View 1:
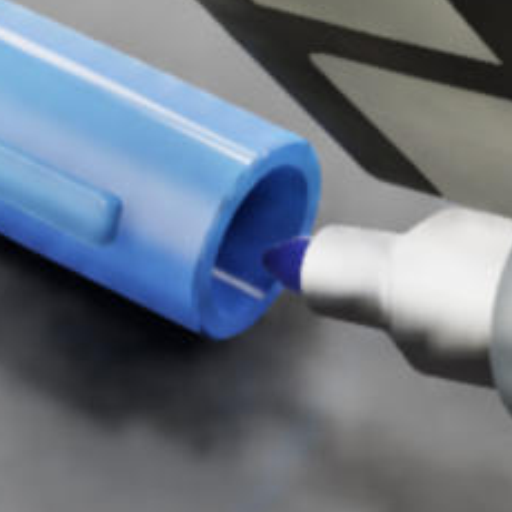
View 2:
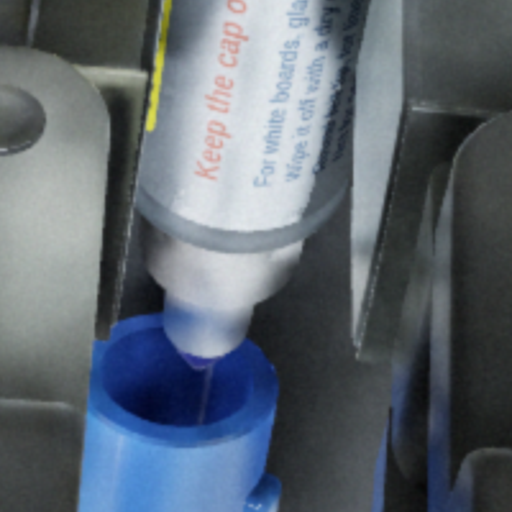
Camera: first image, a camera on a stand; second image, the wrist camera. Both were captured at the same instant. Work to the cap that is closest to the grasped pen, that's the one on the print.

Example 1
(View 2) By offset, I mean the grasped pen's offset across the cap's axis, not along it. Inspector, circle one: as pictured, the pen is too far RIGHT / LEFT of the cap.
Right
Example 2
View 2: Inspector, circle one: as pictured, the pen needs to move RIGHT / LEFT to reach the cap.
Left
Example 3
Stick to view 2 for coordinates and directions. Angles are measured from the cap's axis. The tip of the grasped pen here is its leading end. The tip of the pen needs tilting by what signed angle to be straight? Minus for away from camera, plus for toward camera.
+18°
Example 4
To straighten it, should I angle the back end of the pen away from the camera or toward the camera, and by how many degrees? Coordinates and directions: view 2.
Away from the camera, 18 degrees
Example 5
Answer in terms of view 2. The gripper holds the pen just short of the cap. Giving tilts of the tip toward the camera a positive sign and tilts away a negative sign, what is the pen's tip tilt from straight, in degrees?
-18°
